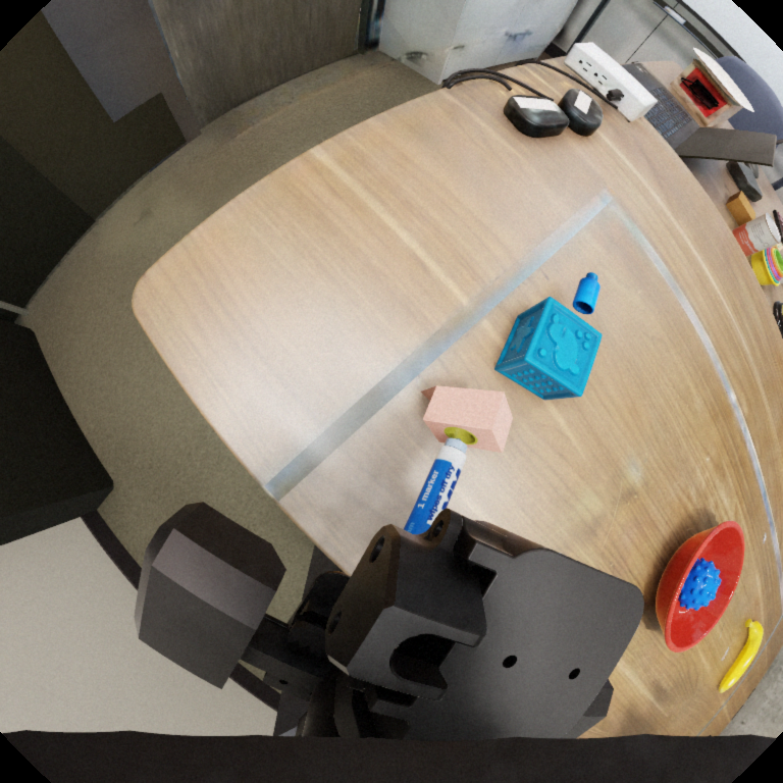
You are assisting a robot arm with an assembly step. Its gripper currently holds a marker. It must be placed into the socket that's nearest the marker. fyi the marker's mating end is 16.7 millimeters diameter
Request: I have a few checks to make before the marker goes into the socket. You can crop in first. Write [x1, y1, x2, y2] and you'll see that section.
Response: [410, 400, 540, 530]
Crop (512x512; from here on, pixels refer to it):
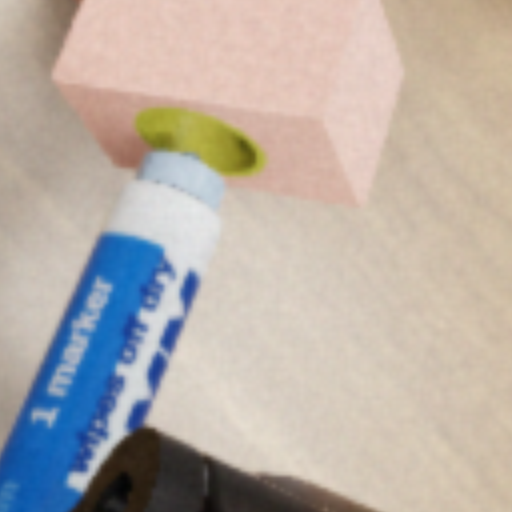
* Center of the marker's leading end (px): [192, 152]
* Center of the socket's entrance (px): [200, 143]
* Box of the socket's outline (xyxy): [143, 112, 257, 172]
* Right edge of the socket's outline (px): [256, 163]
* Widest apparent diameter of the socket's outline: 119 px
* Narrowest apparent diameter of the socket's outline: 47 px
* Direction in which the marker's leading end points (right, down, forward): [0.42, -0.80, 0.43]
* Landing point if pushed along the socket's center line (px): [198, 137]
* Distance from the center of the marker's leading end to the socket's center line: 2 mm
